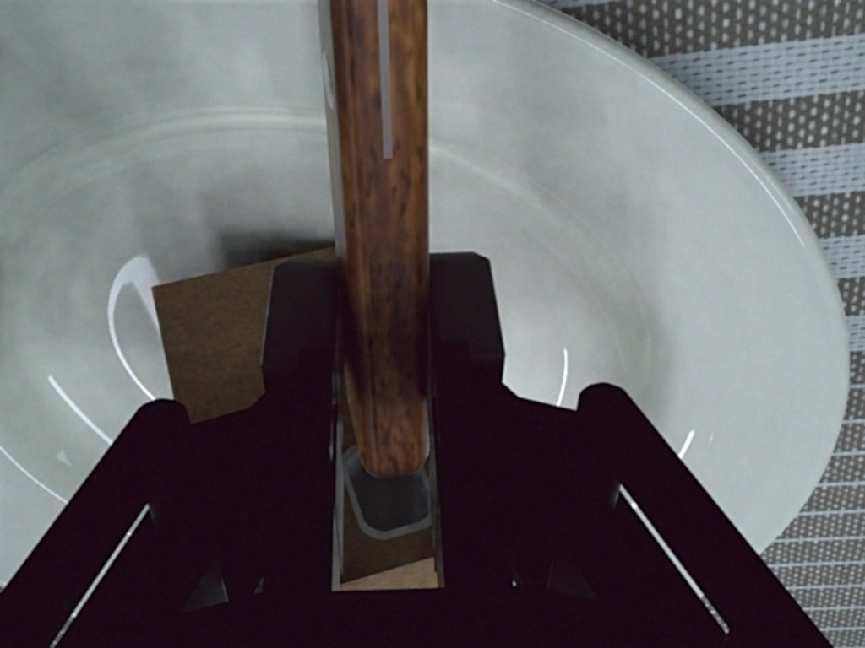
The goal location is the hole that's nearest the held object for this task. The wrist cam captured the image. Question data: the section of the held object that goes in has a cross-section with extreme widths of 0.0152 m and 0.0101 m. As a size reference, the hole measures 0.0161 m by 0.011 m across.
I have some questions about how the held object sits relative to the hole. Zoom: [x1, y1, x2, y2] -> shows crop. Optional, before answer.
[90, 148, 590, 648]
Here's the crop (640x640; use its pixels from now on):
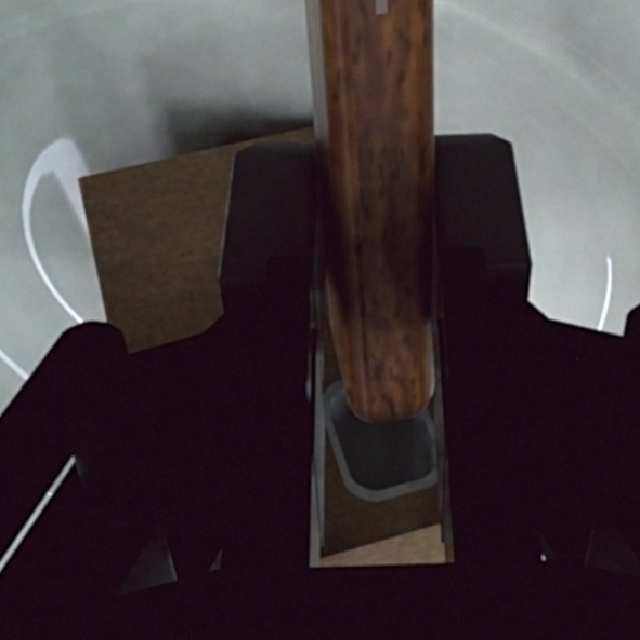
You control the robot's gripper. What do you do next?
Turn the held object 5 degrees counterclockwise, as seen from its rear end. Move the held object 2.0 mm farther from the camera. Then push it straight in.
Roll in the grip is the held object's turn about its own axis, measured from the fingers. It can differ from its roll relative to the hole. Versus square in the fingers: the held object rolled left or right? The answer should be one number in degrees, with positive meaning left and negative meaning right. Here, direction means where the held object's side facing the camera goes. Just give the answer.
-10
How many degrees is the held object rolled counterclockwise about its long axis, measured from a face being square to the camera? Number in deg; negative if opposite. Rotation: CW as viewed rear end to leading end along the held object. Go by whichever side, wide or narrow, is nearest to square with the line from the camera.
10
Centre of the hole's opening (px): (382, 432)
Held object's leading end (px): (382, 379)
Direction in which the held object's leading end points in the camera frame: [-0.01, 0.69, 0.73]
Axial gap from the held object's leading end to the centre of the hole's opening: 13.4 mm
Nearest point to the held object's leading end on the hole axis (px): (378, 365)
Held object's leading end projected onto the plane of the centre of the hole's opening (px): (385, 444)
